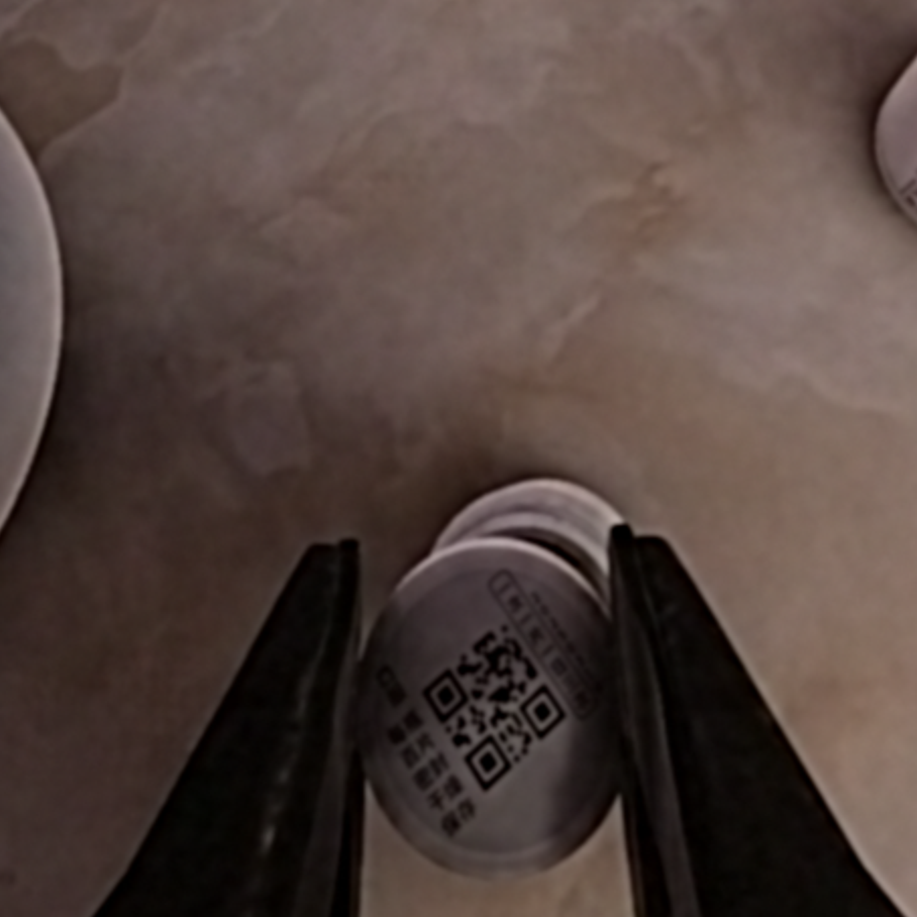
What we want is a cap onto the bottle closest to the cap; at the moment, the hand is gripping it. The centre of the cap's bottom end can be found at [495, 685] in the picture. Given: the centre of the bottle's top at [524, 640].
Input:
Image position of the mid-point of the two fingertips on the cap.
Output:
[490, 593]

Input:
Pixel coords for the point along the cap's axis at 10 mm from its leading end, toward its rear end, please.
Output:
[494, 701]

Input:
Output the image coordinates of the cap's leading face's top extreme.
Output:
[494, 537]

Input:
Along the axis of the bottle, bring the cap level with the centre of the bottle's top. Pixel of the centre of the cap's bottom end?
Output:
[502, 671]

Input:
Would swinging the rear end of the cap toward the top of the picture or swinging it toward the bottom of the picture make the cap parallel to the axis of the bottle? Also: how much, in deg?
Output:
4° down

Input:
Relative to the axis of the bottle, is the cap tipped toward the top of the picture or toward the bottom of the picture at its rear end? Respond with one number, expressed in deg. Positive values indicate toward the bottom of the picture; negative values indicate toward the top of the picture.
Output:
-4

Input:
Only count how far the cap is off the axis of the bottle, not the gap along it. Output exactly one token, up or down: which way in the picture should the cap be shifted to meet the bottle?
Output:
up

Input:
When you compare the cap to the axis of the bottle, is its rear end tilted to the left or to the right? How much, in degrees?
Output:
5° right

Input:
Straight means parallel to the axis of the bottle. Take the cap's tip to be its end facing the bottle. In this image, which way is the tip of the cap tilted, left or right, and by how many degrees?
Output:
Left, 5 degrees
